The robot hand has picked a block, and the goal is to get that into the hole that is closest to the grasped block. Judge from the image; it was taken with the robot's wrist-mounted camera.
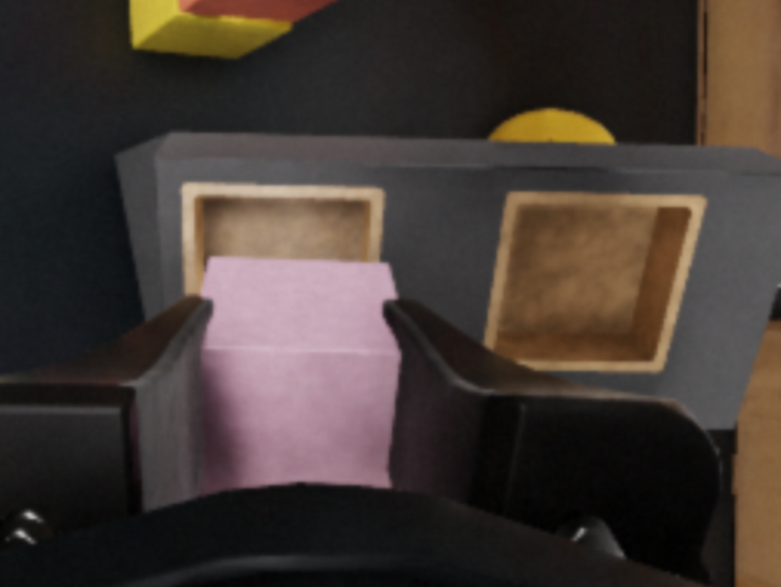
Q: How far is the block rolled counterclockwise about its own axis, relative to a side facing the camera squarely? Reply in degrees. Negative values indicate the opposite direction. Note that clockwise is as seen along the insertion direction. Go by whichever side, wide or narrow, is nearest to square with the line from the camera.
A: -2.6
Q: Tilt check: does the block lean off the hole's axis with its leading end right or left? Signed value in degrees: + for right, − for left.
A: -0.5
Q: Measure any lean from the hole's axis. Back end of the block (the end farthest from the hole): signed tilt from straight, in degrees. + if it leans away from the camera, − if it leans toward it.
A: 4.3°
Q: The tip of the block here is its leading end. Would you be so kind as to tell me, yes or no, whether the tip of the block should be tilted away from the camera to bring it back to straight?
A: Yes
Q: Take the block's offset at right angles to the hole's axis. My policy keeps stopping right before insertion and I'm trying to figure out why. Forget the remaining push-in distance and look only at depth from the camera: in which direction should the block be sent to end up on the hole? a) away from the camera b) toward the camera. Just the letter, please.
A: b
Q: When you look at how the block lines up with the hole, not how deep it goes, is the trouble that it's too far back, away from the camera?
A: Yes
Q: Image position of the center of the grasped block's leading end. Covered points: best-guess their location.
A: (295, 336)
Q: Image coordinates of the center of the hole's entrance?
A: (280, 280)
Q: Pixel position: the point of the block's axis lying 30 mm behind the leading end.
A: (295, 427)
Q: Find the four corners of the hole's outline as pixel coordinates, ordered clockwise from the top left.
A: (192, 195), (372, 199), (361, 357), (197, 353)
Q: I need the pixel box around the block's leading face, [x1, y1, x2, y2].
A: [206, 254, 389, 408]
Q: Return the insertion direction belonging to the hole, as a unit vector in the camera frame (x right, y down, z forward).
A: [-0.01, -0.43, 0.90]
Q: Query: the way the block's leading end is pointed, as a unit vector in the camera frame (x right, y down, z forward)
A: [-0.01, -0.50, 0.87]
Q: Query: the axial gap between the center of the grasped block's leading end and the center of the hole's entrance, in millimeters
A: 21.7 mm
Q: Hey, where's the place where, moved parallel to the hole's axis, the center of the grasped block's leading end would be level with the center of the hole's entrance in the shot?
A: (295, 293)
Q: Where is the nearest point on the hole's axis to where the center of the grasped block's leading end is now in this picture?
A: (278, 321)
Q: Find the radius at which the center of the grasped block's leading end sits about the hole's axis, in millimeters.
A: 4.6 mm
